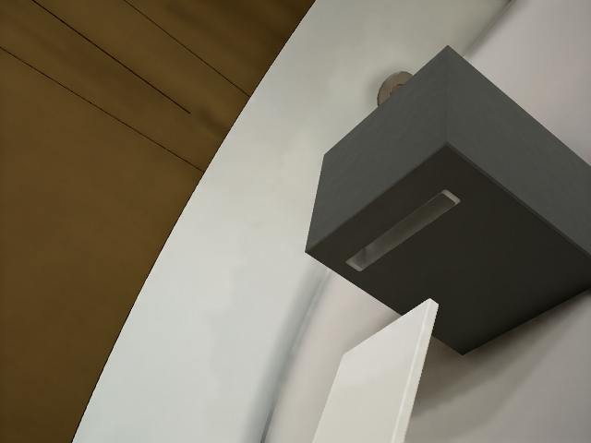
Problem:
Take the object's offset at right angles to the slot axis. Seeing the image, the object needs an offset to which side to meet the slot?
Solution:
The right
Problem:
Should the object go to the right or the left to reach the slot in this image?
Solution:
The right
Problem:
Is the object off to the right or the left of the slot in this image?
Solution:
The left
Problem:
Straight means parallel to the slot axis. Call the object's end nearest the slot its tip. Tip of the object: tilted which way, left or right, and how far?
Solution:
10° to the right
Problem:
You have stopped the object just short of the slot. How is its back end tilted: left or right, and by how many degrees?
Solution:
Left, 10°
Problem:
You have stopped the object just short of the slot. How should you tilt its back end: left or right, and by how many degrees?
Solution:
Right, 10°
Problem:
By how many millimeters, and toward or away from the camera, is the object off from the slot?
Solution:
2.5 mm toward the camera.
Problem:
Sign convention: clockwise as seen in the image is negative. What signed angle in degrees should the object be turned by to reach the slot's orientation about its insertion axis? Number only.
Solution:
-5
